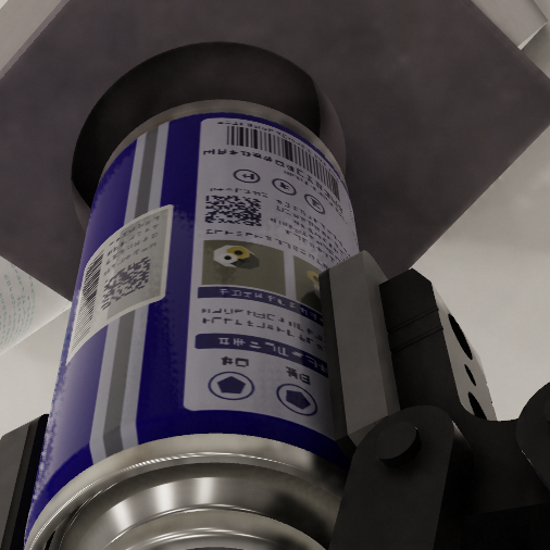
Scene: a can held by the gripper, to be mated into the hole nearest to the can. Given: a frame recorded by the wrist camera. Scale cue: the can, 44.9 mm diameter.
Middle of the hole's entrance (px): (212, 174)
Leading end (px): (223, 214)
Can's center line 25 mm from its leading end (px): (221, 292)
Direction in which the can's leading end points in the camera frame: [-0.06, -0.51, 0.86]
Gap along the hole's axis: 8 mm
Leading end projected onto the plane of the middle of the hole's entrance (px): (215, 195)
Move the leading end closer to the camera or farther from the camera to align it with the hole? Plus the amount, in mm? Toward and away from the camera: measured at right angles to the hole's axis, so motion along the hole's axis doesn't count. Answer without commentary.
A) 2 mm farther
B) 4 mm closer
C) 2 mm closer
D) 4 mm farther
B
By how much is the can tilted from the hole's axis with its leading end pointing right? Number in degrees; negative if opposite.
12
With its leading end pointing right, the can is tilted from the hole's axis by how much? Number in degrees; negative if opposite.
12
